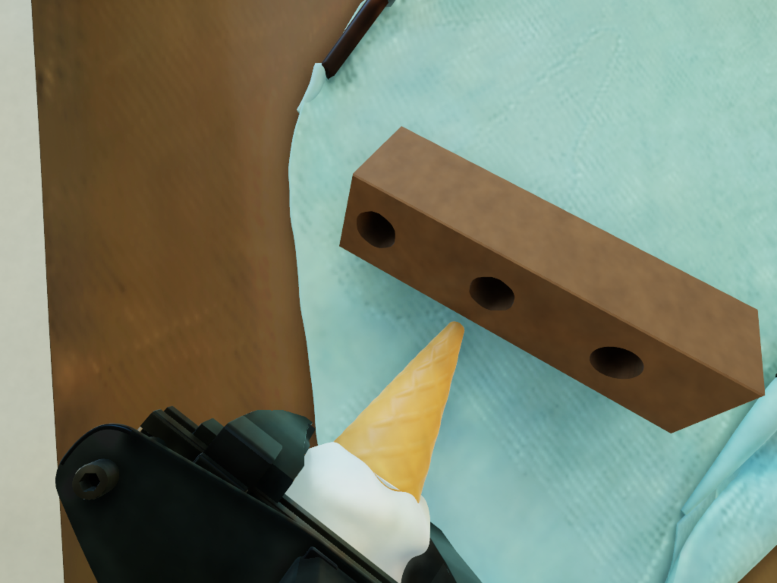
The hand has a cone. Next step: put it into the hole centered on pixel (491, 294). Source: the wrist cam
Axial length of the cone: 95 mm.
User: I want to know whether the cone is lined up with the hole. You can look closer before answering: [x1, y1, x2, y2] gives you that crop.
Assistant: [290, 200, 540, 450]
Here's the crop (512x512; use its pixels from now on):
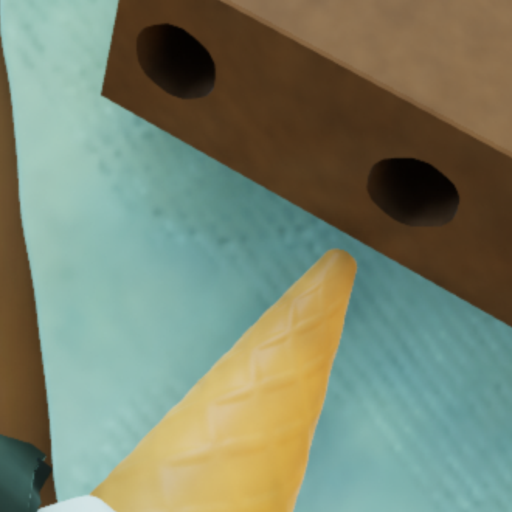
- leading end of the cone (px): [345, 253]
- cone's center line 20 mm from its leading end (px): [286, 357]
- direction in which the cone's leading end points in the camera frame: [0.52, -0.78, 0.36]
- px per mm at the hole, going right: 6.8
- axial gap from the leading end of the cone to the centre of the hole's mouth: 3.5 mm
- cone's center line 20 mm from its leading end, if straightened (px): [297, 348]
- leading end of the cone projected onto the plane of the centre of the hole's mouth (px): [353, 238]
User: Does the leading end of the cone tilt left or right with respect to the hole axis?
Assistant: right
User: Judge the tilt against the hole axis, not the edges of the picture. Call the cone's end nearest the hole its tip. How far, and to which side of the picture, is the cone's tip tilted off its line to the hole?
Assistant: 3° to the right
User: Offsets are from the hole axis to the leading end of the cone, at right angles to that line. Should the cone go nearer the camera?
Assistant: Yes
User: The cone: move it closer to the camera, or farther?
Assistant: Closer
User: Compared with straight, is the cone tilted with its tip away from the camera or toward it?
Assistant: It's tilted with its tip toward the camera.
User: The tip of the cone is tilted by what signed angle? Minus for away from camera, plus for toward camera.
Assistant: +15°
